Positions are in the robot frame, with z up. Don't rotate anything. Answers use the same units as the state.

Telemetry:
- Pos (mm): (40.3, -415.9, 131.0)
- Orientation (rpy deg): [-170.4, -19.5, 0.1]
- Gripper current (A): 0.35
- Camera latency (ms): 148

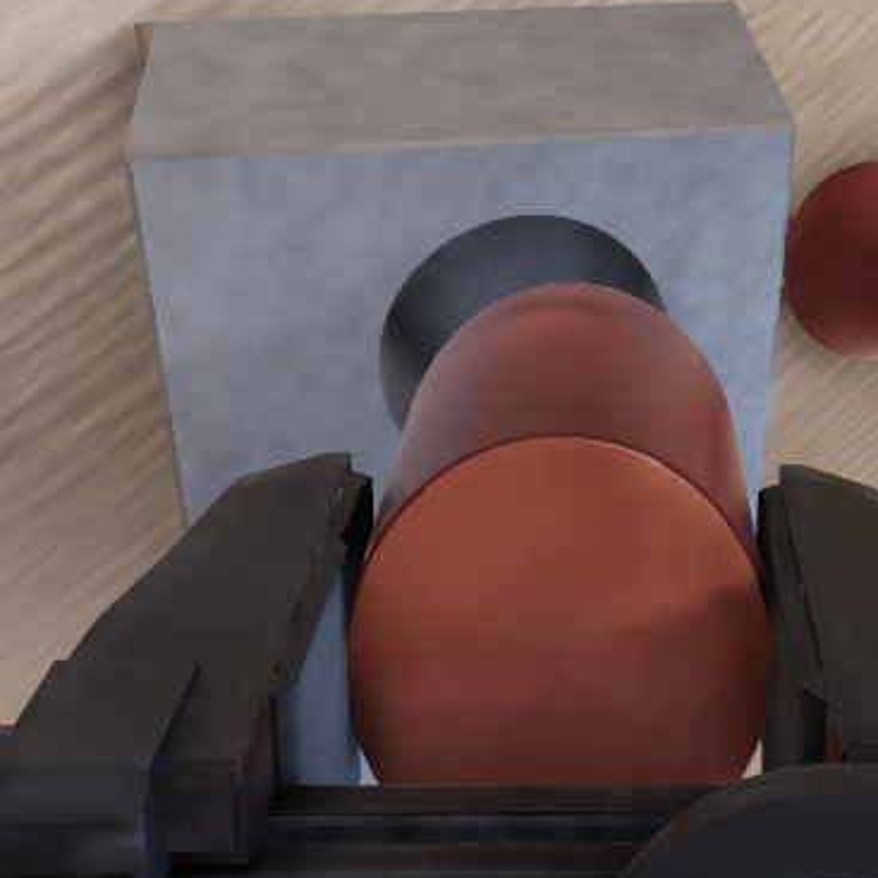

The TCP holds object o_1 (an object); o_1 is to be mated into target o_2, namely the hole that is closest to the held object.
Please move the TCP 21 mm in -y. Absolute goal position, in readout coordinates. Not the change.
(40.3, -436.9, 131.0)
